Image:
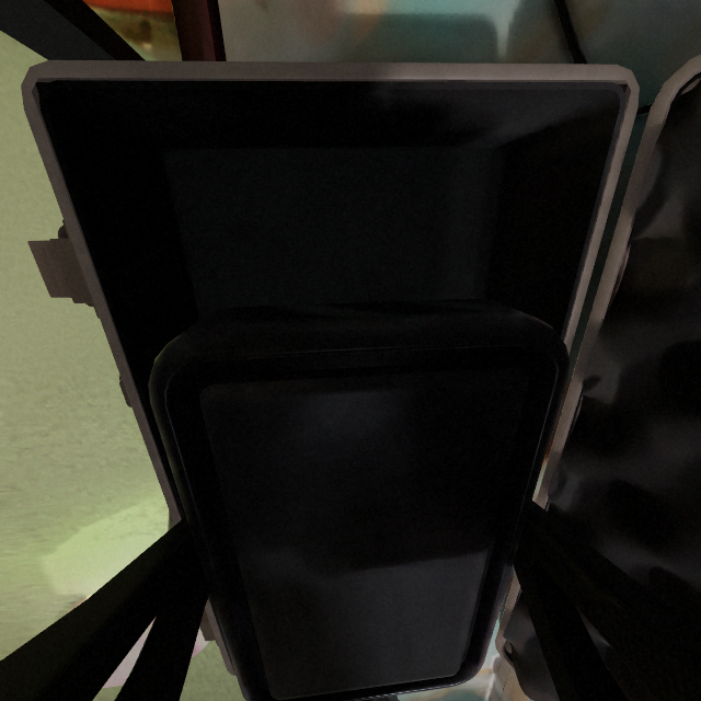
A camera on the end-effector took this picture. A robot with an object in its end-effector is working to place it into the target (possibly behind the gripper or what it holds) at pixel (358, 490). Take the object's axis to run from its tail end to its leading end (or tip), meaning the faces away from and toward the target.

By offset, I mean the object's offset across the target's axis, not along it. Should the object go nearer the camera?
No
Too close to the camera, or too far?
Too close.
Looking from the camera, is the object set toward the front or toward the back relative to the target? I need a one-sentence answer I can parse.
It is set toward the front.
